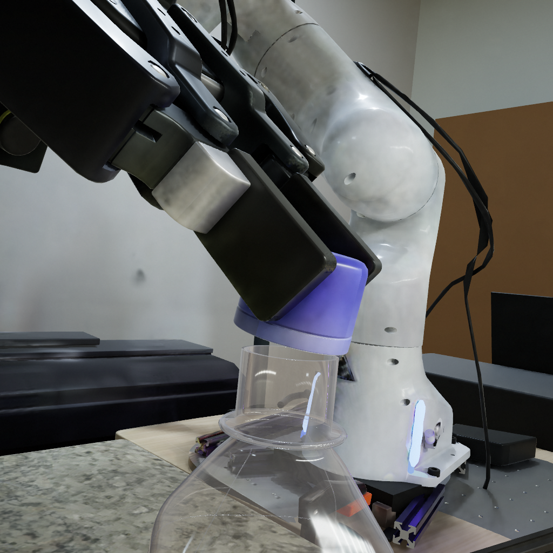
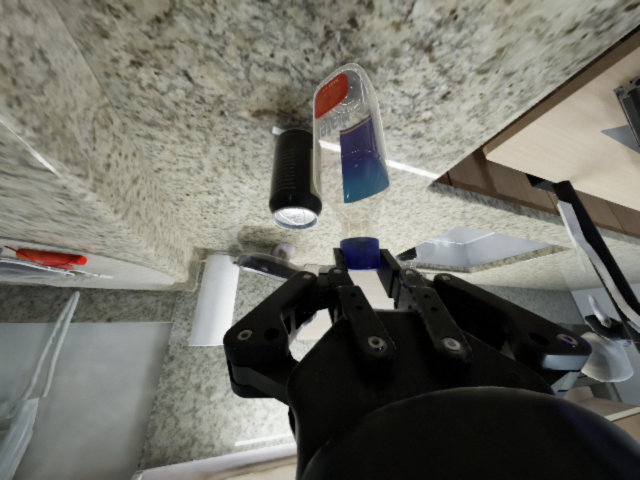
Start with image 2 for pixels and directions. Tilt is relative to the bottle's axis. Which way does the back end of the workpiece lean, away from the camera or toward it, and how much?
Away from the camera, 10 degrees.

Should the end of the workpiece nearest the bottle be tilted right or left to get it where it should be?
left

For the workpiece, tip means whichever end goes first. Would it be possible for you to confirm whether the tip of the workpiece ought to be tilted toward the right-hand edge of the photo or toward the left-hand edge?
It ought to be tilted toward the left-hand edge.

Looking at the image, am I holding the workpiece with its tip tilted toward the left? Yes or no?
No
